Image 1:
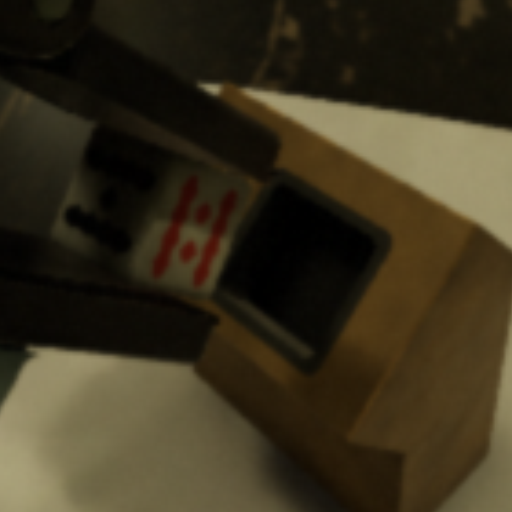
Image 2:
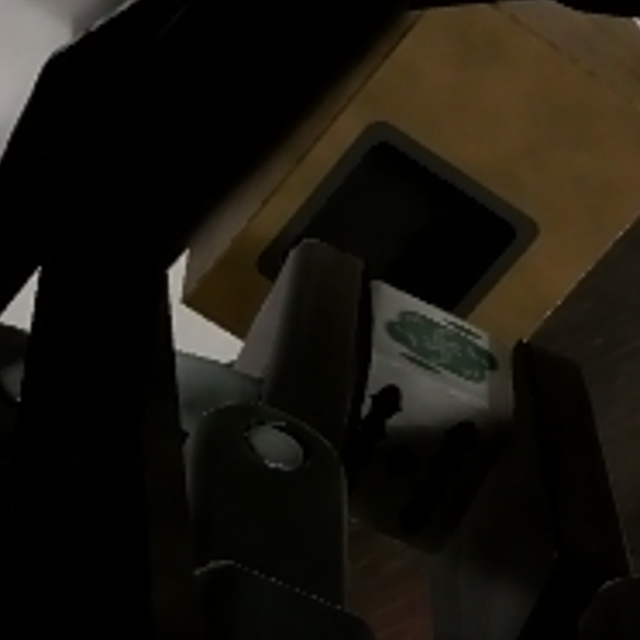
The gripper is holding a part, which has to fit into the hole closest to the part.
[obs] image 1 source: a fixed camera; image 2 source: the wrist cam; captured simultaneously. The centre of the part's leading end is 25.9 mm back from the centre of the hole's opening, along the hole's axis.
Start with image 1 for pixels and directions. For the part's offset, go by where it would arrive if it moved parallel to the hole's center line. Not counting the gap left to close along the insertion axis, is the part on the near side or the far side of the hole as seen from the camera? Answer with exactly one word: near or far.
far
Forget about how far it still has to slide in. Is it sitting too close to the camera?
No
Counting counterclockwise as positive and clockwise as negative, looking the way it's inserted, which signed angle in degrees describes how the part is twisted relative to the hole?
9°
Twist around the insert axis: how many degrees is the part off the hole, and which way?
9°, counterclockwise
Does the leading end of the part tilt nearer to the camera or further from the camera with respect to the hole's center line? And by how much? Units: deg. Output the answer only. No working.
5° nearer
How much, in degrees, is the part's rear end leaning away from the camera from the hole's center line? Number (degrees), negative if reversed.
5
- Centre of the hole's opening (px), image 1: [293, 265]
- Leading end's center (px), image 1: [191, 223]
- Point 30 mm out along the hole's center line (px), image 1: [185, 215]
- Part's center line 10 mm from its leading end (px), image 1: [140, 206]
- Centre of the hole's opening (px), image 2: [397, 247]
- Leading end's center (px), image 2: [404, 373]
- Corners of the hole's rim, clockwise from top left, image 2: [380, 136], [522, 231], [414, 353], [273, 263]
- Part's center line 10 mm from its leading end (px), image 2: [404, 425]
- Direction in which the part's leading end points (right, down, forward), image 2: [-0.01, -0.27, 0.96]
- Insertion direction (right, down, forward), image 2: [-0.03, -0.38, 0.93]
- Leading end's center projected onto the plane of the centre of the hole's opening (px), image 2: [399, 235]
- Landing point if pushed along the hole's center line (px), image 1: [283, 265]
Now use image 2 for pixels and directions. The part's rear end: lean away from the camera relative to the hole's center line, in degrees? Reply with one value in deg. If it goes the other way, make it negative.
-7
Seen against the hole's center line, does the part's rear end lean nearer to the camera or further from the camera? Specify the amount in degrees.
7° nearer
